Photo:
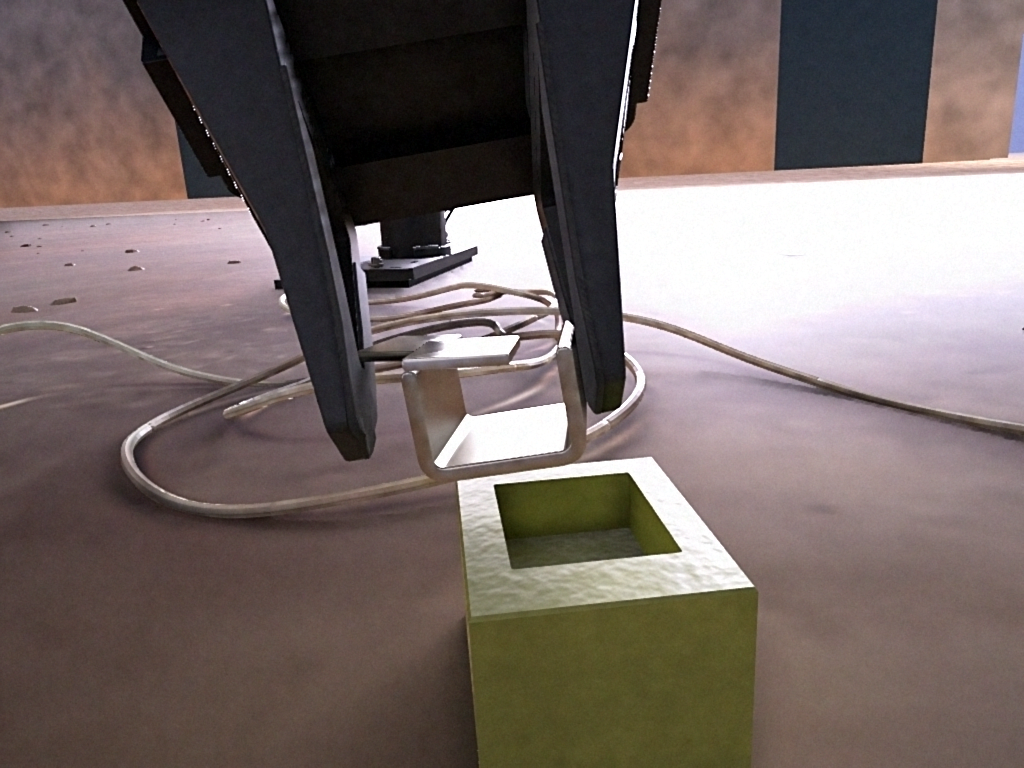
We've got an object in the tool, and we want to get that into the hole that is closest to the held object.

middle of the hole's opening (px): (577, 514)

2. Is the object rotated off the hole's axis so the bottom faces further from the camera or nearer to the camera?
nearer

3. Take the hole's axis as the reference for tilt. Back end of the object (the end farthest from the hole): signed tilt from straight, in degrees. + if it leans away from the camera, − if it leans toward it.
5°

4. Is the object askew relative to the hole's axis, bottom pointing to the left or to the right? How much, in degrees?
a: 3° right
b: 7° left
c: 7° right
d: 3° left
c

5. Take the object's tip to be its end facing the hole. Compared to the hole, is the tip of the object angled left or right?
Right.

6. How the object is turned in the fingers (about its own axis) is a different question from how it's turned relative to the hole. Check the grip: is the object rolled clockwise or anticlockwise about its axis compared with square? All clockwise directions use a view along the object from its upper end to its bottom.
clockwise

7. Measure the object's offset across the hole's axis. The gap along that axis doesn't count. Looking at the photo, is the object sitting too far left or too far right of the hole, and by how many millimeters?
Too far left, 10.3 mm

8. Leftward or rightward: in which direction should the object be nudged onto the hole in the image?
Rightward
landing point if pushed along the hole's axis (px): (518, 515)

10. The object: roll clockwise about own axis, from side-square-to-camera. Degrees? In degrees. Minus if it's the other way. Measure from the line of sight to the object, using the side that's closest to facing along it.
+8

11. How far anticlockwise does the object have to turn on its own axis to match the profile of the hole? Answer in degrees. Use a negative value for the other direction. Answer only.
+11
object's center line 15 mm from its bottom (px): (499, 360)
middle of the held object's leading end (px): (515, 445)
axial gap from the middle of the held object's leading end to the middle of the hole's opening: 13.1 mm
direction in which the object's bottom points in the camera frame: [0.18, 0.97, 0.18]
